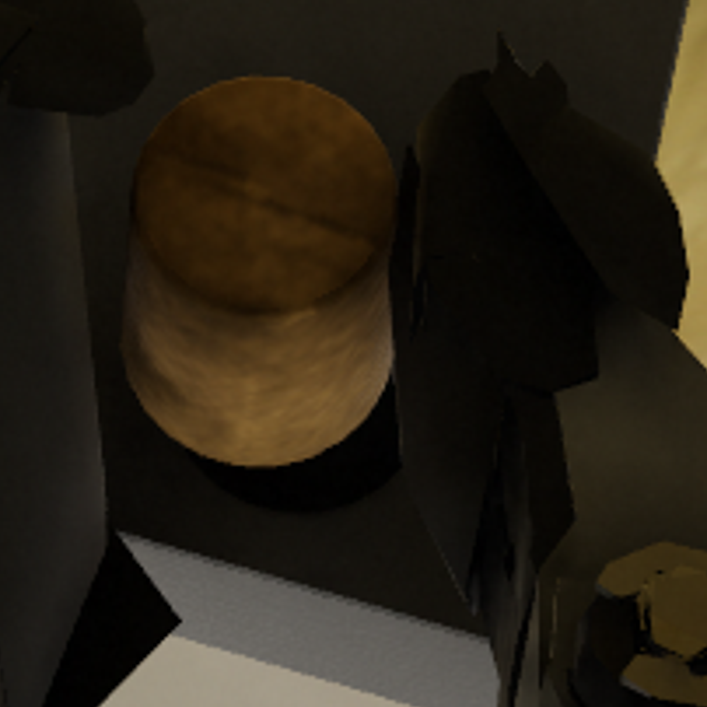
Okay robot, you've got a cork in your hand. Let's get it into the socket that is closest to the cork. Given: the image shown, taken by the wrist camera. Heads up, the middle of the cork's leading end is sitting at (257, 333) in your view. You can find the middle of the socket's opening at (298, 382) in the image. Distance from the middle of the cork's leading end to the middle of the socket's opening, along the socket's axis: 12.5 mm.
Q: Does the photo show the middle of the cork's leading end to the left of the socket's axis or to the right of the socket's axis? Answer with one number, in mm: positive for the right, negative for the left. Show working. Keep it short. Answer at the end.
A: Leading end at (257, 333), socket at (298, 382)
Gap along the axis ≈ 12.5 mm
Pushed straight in, it lands at (256, 381)
Its miss has a component of 41.7 px to the left
Scale that way ≈ 11.28 px/mm
Offset = 41.7 / 11.28 = 3.7 mm
=> -3.7

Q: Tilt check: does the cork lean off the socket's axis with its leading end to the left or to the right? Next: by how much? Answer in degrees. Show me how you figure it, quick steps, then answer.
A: Leading end at (257, 333)
30 mm back along its center line: (264, 194)
If it were straight, that would be at (261, 181)
The difference has a component of 3.9 px to the right
At about 14.91 px/mm, that's 3.9 / 14.91 = 0.3 mm
Its rear end leans asin(0.3 / 30) = 1° that way, so its leading end points to the left
=> left, 1°
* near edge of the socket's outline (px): (292, 513)
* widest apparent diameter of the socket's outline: 266 px
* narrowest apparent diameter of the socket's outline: 253 px
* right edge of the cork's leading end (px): (395, 342)
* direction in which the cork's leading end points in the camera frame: [0.00, 0.41, 0.91]
